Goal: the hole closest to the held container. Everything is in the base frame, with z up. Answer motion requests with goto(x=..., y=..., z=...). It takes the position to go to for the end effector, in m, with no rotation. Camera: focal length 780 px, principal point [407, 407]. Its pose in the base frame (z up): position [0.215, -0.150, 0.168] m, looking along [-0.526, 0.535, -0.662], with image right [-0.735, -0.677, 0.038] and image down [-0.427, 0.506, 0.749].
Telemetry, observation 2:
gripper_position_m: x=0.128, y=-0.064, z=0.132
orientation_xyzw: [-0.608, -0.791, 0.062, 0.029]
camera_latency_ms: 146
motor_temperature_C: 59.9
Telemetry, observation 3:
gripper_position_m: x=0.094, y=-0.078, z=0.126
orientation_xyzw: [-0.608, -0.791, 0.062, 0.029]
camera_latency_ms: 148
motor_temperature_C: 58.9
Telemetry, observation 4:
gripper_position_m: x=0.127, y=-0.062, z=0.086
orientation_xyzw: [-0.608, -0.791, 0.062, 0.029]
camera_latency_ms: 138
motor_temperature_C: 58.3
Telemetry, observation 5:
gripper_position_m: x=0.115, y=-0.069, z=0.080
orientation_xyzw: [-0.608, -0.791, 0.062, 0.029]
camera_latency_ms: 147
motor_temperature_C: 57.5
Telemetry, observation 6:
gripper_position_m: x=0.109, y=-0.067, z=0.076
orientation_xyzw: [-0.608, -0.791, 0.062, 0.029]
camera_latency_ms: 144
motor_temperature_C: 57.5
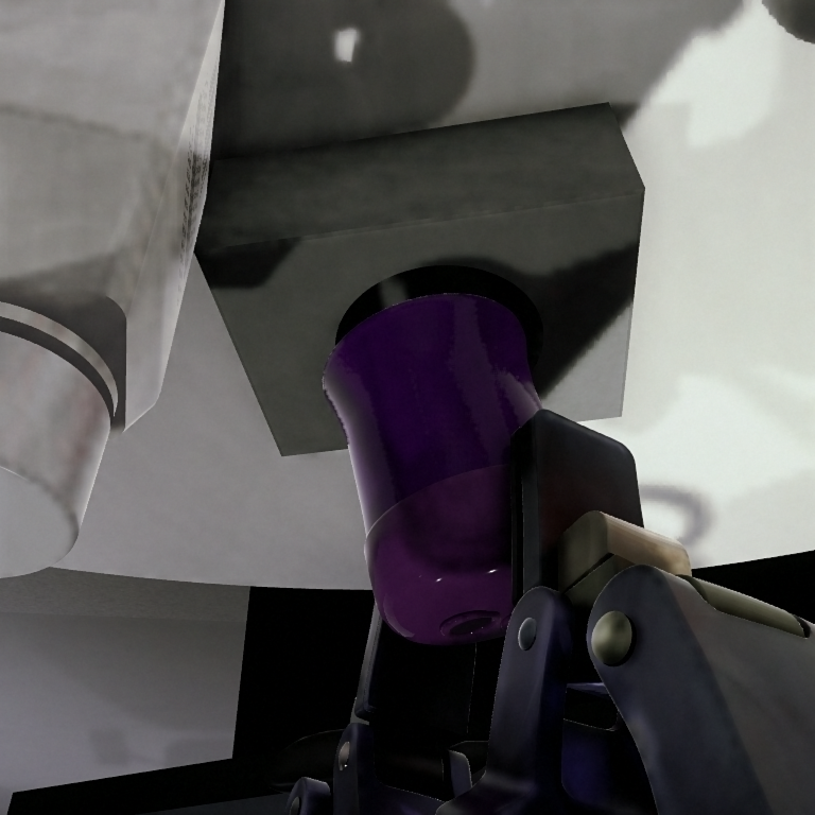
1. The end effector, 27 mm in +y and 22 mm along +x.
goto(x=0.131, y=-0.040, z=0.076)
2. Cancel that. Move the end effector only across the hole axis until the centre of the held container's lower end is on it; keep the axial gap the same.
goto(x=0.102, y=-0.066, z=0.076)
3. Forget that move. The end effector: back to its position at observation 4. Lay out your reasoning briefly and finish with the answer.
Now at x=0.109, y=-0.067, z=0.076
Move by x=0.018, y=0.005, z=0.010
x: 0.109 + 0.018 = 0.127
y: -0.067 + 0.005 = -0.062
z: 0.076 + 0.010 = 0.086
So: goto(x=0.127, y=-0.062, z=0.086)
